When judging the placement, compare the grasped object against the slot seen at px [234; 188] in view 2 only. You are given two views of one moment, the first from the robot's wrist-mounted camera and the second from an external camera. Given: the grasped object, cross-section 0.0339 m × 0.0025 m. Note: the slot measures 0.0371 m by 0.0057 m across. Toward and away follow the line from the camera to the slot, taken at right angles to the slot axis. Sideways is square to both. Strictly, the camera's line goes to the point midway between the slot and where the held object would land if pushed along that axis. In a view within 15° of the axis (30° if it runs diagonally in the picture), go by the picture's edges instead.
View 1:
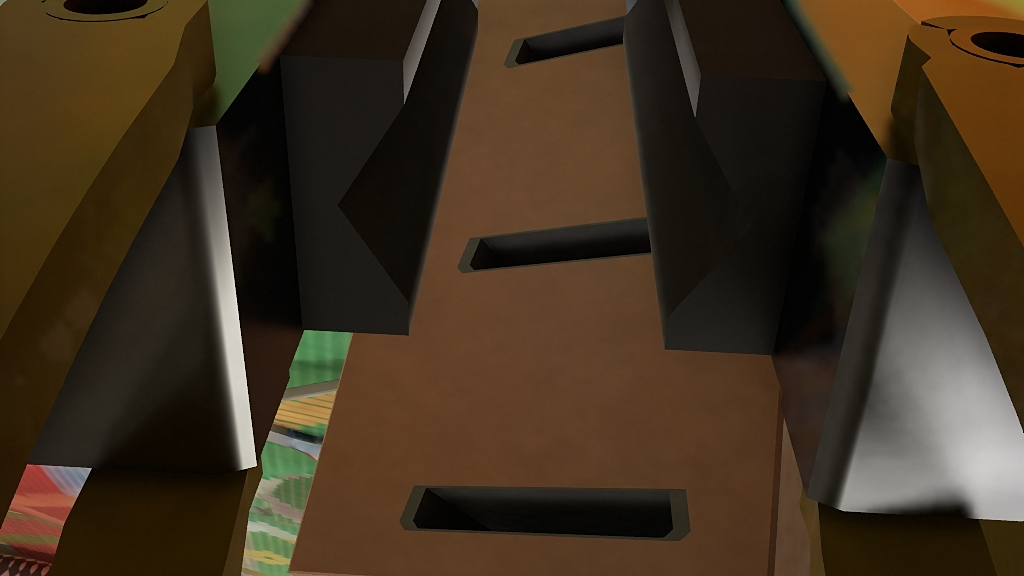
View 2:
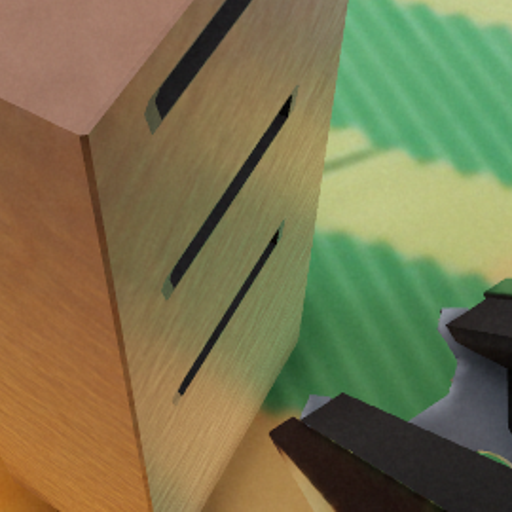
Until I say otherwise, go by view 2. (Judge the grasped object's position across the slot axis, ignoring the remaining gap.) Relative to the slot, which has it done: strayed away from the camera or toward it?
away

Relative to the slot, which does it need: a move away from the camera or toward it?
toward

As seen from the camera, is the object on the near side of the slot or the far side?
far

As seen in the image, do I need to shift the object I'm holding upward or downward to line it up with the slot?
upward

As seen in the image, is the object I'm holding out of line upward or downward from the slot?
downward

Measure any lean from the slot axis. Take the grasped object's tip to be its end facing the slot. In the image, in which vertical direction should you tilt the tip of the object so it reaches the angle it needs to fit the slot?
Down

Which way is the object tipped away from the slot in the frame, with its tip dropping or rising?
rising
